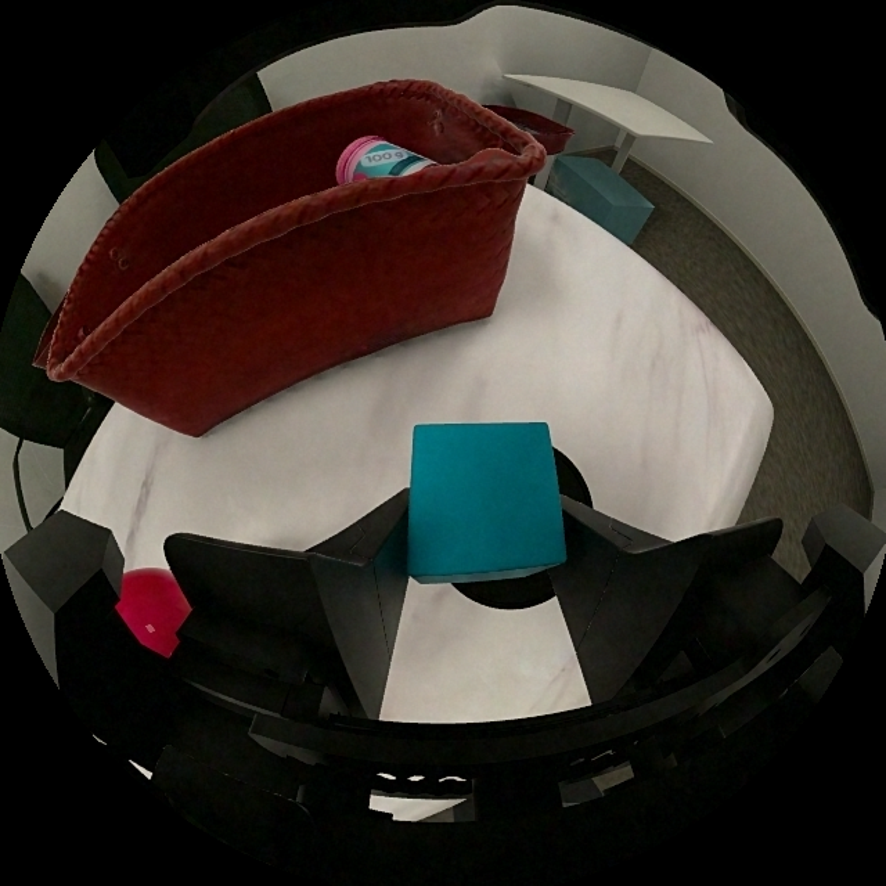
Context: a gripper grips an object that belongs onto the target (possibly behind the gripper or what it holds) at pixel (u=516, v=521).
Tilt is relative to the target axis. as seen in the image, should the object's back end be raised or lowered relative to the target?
it should be lowered.
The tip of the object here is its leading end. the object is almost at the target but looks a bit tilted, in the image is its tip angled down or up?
its tip is angled down.
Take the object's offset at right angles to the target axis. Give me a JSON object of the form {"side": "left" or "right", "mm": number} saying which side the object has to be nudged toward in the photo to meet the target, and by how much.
{"side": "right", "mm": 25.0}
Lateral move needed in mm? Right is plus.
25.0 mm
